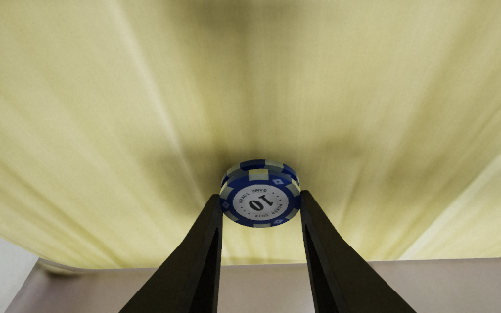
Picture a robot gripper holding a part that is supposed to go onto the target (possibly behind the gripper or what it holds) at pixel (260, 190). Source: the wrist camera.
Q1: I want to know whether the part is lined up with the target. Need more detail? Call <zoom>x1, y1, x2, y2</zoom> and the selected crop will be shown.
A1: <zoom>200, 110, 350, 260</zoom>
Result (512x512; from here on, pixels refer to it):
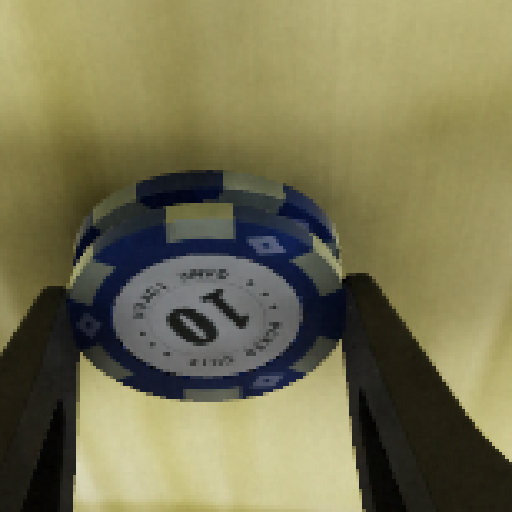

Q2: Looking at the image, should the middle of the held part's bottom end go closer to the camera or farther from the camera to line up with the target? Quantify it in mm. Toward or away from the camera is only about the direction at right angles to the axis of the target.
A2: 1 mm farther

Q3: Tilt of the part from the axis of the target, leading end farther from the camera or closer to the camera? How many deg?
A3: 8.3° farther

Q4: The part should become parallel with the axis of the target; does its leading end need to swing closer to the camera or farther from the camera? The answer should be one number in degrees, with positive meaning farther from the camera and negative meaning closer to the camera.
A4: -8.3

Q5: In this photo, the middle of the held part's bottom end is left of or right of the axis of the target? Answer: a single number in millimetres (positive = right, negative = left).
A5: 0
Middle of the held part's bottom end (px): (206, 303)
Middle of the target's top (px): (206, 273)
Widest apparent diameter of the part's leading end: 277 px
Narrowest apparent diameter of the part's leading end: 184 px
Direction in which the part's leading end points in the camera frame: [0.01, -0.64, 0.77]
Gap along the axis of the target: 6 mm
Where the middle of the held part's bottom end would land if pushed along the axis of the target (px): (205, 270)
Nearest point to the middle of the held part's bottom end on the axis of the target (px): (207, 305)
